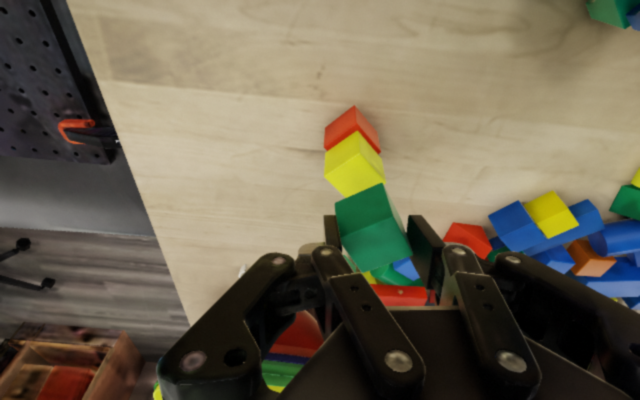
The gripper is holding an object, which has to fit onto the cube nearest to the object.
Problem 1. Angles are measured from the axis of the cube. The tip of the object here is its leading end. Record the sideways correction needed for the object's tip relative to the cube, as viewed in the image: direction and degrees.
Right, 4°

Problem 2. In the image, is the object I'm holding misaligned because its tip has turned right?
No

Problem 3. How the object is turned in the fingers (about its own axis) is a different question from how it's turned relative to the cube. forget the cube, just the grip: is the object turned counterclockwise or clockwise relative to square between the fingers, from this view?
counterclockwise

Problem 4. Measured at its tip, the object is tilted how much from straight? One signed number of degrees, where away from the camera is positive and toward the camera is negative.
+3°

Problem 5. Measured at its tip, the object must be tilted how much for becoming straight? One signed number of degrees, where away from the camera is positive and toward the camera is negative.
-3°

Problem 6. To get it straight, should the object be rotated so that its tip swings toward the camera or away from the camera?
Toward the camera

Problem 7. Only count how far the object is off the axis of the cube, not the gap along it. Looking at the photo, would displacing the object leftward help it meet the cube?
Yes

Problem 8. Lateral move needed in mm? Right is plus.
-6.2 mm

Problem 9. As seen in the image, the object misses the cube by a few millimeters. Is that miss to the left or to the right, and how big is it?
To the right, 6.2 mm

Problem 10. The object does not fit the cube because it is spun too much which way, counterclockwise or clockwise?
clockwise
